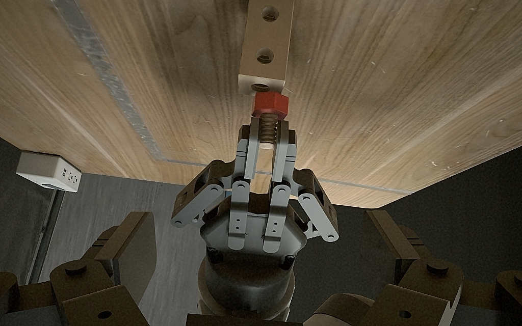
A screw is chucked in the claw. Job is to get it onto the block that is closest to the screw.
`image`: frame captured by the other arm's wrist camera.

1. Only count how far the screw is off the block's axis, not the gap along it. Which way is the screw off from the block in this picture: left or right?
right

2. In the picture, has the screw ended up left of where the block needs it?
No

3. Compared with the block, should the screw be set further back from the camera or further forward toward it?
Further forward
